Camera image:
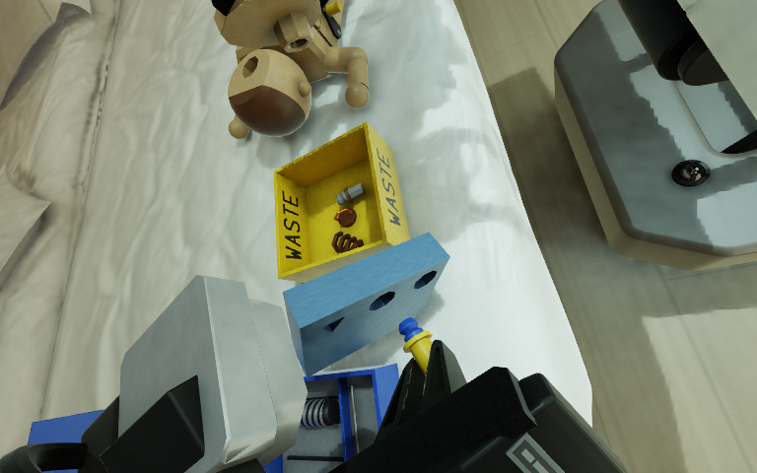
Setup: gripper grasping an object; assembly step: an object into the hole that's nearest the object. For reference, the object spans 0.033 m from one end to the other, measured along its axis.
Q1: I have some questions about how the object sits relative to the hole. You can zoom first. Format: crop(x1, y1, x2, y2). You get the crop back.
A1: crop(330, 260, 460, 390)
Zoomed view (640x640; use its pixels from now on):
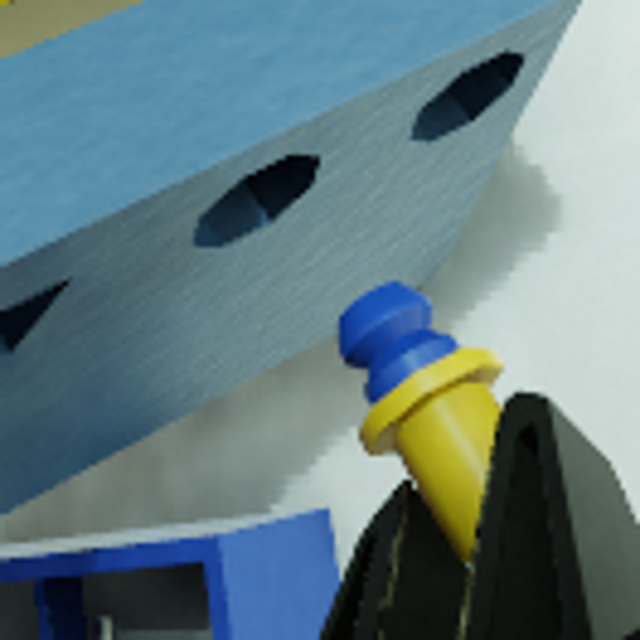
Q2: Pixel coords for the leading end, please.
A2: (370, 305)
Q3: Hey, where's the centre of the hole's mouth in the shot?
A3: (257, 201)
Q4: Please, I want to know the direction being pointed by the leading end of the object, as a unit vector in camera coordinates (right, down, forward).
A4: [-0.48, -0.68, 0.55]
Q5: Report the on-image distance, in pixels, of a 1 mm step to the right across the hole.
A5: 7.3
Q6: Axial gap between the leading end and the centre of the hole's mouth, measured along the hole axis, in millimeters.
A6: 20.8 mm
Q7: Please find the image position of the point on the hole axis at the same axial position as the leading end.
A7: (340, 328)
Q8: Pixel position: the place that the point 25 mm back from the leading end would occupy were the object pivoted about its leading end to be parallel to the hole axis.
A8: (484, 474)
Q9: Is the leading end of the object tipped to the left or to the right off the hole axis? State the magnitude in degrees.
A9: right, 2 degrees
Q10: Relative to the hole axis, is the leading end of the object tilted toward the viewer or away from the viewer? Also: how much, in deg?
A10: away, 3 degrees
